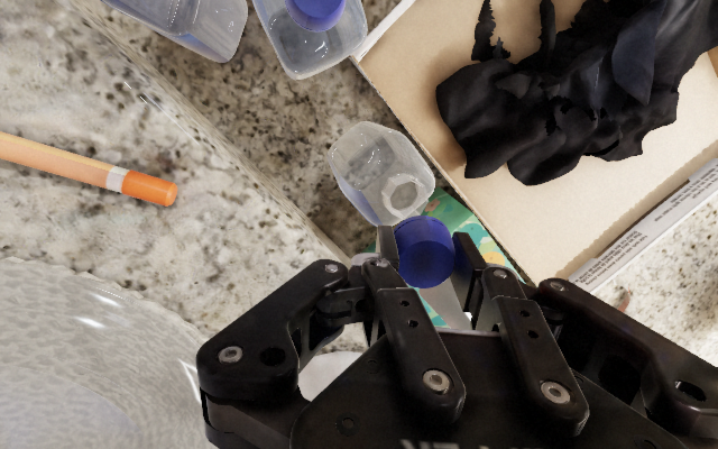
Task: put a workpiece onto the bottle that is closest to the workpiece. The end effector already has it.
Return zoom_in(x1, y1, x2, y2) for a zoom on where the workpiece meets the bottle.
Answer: zoom_in(290, 110, 460, 280)
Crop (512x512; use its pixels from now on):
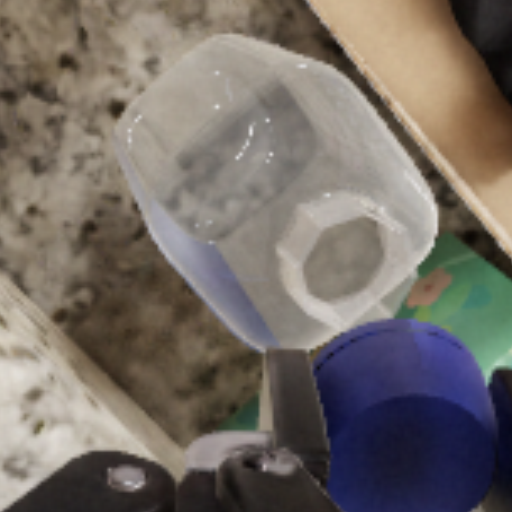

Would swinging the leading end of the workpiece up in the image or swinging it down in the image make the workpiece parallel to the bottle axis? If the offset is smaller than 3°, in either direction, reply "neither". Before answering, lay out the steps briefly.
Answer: Leading end at (389, 402)
20 mm back along its center line: (408, 463)
If it were straight, that would be at (433, 452)
The difference has a component of 10.4 px down in the image
At about 6.08 px/mm, that's 10.4 / 6.08 = 1.7 mm
Its rear end leans asin(1.7 / 20) = 5° that way, so its leading end points up in the image
Answer: Down

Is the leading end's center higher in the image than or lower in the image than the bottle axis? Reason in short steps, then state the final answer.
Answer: Leading end at (389, 402), bottle at (356, 271)
Gap along the axis ≈ 38.8 mm
Pushed straight on, it lands at (327, 330)
Its miss has a component of 57.9 px down in the image
Scale that way ≈ 4.77 px/mm
Offset = 57.9 / 4.77 = 12.1 mm
Answer: Lower

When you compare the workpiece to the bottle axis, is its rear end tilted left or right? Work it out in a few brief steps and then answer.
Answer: Leading end at (389, 402)
20 mm back along its center line: (408, 463)
If it were straight, that would be at (433, 452)
The difference has a component of 22.9 px left
At about 6.35 px/mm, that's 22.9 / 6.35 = 3.6 mm
Its rear end leans asin(3.6 / 20) = 10° that way, so its leading end points right
Answer: Left

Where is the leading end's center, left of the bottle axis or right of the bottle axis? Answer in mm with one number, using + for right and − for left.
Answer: -5.6
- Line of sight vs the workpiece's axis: 29°
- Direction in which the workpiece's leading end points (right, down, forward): [0.02, -0.41, 0.91]
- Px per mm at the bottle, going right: 4.8
